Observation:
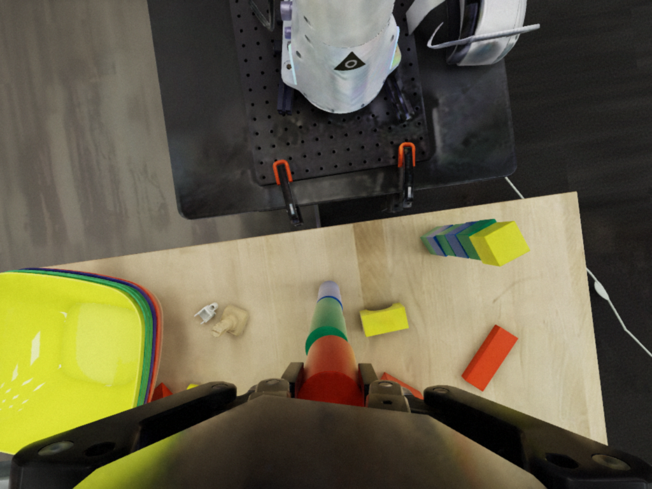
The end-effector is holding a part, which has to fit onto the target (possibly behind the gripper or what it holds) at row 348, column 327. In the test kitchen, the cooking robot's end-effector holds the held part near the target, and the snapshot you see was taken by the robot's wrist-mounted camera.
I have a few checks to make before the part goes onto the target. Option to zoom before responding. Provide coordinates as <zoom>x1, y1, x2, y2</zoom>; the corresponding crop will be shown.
<zoom>240, 290, 380, 430</zoom>
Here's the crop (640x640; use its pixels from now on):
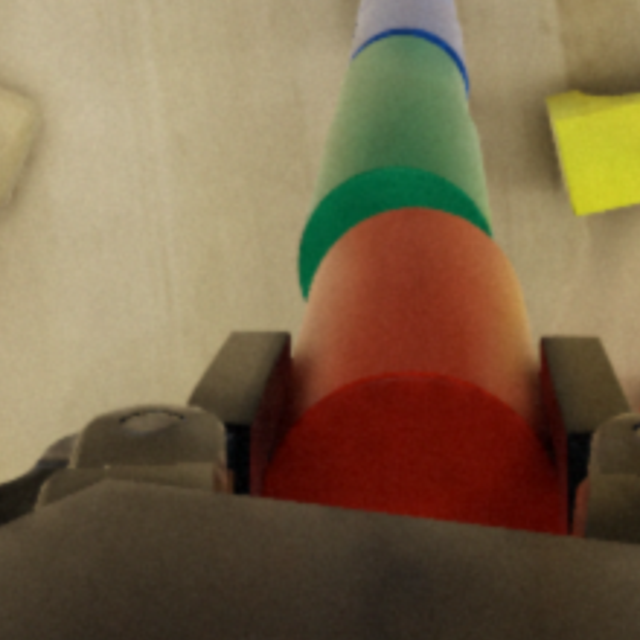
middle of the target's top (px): (397, 267)
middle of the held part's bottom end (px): (415, 316)
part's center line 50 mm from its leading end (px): (412, 487)
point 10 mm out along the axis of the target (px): (396, 293)
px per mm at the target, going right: 6.8
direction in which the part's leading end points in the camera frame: [0.02, 0.04, 1.00]
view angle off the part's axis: 18°
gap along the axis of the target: 16.6 mm
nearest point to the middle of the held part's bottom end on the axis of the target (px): (395, 312)
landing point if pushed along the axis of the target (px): (416, 271)
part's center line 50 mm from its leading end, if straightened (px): (415, 518)

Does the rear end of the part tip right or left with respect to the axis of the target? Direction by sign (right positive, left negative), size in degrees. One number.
0

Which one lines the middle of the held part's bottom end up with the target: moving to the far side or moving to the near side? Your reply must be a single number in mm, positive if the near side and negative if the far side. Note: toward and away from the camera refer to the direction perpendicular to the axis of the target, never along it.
+0.5

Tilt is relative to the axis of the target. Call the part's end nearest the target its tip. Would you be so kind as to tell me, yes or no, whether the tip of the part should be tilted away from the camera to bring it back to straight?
No

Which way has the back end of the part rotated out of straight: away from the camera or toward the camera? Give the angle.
Toward the camera, 4°

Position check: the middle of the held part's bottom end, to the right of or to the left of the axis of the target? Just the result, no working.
right

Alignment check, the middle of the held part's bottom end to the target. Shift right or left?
left
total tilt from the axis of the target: 4°
